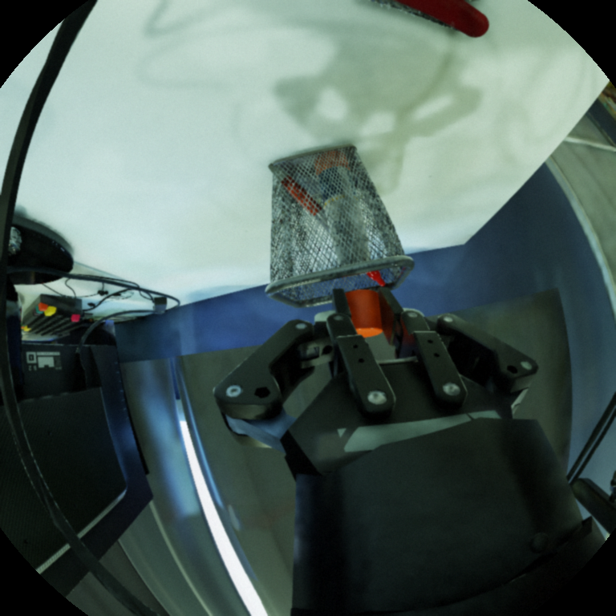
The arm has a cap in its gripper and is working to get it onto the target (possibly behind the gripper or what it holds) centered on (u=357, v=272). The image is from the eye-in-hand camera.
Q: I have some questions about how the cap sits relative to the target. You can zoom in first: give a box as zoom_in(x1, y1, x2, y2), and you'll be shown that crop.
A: zoom_in(300, 230, 420, 350)
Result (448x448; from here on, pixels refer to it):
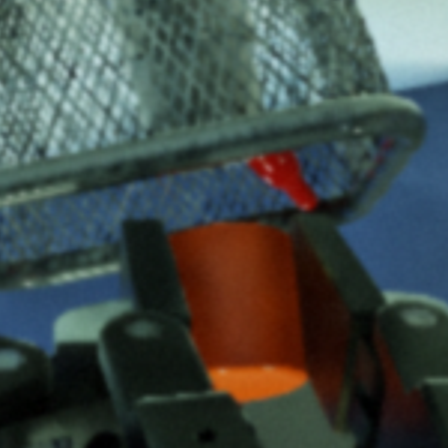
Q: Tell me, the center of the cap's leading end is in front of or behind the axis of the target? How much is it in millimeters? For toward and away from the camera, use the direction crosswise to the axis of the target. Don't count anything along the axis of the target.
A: Hard to tell from this view: somewhere between 6 mm in front and 4 mm behind. I'd look again from closer, or from another side.
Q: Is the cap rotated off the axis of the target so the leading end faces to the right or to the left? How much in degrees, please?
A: 5° right
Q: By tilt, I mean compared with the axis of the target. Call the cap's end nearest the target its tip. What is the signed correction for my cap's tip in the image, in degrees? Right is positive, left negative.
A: -5°
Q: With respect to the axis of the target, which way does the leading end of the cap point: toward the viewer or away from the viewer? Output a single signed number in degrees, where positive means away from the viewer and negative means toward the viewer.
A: +13
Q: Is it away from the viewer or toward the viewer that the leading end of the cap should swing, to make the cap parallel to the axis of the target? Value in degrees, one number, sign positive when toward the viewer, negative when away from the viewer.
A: +13
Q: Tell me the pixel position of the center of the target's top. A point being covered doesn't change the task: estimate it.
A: (212, 157)
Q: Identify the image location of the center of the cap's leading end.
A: (220, 250)
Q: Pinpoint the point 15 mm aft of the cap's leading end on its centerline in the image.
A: (228, 331)
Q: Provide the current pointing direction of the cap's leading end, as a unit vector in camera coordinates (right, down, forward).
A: [-0.03, -0.95, 0.32]
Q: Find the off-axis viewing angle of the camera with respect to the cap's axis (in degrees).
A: 70
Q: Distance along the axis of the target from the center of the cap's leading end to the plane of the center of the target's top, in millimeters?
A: 18 mm
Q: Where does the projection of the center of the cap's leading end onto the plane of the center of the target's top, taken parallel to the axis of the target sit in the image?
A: (200, 155)
